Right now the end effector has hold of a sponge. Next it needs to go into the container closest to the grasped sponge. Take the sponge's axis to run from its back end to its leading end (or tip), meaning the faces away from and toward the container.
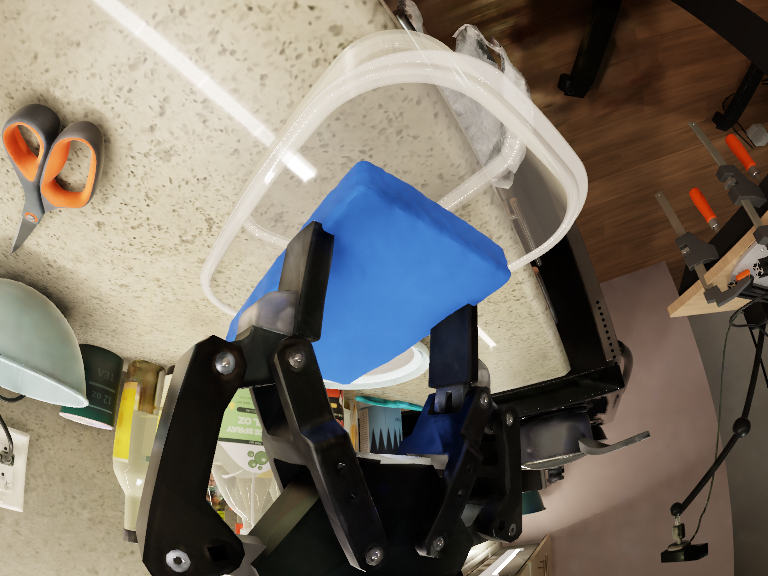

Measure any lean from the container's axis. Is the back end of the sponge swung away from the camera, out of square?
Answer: No
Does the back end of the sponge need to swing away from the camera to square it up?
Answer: Yes
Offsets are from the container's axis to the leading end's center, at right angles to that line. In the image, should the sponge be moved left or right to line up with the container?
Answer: Right
